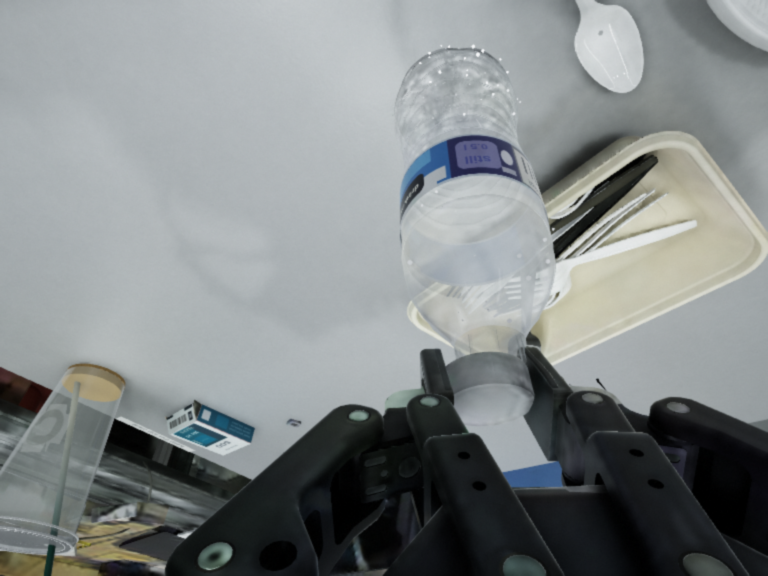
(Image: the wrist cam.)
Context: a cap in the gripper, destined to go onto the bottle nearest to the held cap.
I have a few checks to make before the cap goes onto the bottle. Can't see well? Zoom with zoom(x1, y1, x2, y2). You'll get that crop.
zoom(390, 300, 580, 490)
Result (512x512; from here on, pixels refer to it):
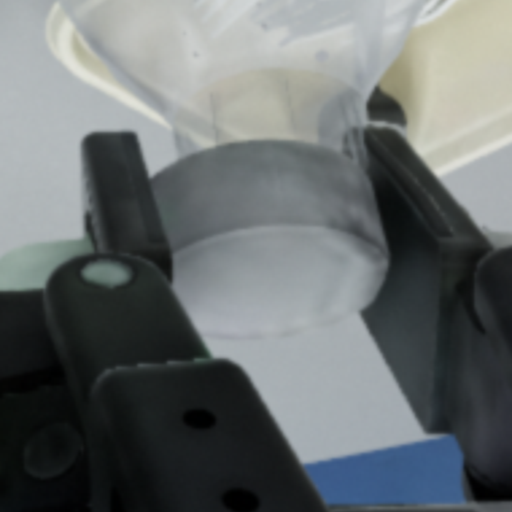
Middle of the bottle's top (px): (277, 185)
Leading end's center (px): (249, 201)
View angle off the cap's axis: 60 degrees
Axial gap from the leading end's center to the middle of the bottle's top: 2 mm
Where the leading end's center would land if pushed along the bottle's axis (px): (248, 189)

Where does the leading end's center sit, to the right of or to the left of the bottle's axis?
Left

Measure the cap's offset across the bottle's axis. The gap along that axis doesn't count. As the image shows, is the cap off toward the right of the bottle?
No

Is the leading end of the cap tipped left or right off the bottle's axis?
Left

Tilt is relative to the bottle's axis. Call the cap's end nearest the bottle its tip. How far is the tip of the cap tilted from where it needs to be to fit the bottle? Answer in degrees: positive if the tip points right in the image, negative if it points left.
-2°
